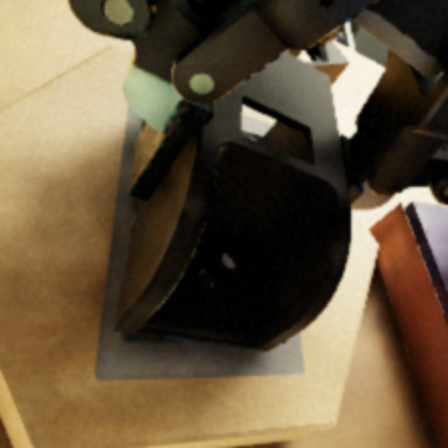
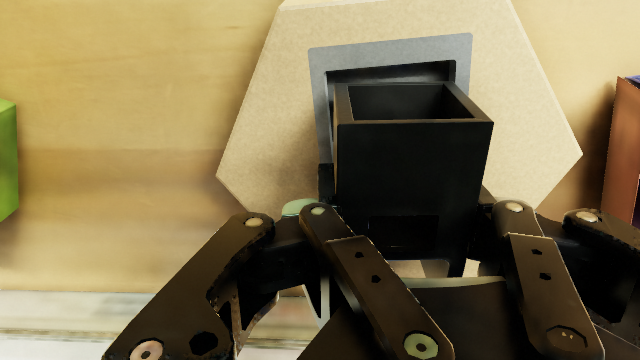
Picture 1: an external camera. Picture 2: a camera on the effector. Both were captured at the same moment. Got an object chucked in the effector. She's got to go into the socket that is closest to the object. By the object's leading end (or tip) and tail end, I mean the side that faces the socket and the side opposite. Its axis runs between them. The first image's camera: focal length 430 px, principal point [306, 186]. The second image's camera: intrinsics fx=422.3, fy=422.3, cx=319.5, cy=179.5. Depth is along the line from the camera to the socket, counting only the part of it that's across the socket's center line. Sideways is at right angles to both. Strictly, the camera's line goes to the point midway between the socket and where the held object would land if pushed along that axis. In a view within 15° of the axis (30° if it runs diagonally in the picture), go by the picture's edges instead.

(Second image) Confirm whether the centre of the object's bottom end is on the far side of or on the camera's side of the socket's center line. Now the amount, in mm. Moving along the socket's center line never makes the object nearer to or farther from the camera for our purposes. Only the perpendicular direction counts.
far side, 3.2 mm

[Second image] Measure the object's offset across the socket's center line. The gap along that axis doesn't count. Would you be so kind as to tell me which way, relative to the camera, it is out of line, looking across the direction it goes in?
Away from the camera

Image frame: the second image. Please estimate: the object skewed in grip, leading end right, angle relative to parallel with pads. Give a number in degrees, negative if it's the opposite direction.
1

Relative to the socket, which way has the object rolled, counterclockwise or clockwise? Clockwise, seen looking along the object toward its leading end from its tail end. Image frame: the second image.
clockwise

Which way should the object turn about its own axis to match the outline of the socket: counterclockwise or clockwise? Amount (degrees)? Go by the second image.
counterclockwise, 5 degrees

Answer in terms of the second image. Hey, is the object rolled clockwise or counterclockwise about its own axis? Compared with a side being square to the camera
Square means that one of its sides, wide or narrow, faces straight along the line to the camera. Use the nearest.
clockwise

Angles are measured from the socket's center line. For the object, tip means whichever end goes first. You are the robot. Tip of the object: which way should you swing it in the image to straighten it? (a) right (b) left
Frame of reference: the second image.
a

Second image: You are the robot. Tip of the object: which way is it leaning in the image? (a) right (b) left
b
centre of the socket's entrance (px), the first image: [210, 213]
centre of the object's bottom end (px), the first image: [208, 216]
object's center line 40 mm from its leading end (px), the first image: [277, 144]
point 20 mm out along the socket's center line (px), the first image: [236, 181]
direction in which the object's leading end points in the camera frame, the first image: [-0.60, 0.52, 0.61]
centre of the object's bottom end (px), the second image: [386, 177]
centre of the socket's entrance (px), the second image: [391, 166]
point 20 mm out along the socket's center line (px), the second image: [395, 191]
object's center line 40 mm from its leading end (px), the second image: [403, 234]
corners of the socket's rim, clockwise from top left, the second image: [323, 70], [456, 59], [445, 244], [340, 248]
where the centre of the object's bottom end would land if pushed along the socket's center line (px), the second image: [386, 173]
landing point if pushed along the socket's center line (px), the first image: [204, 221]
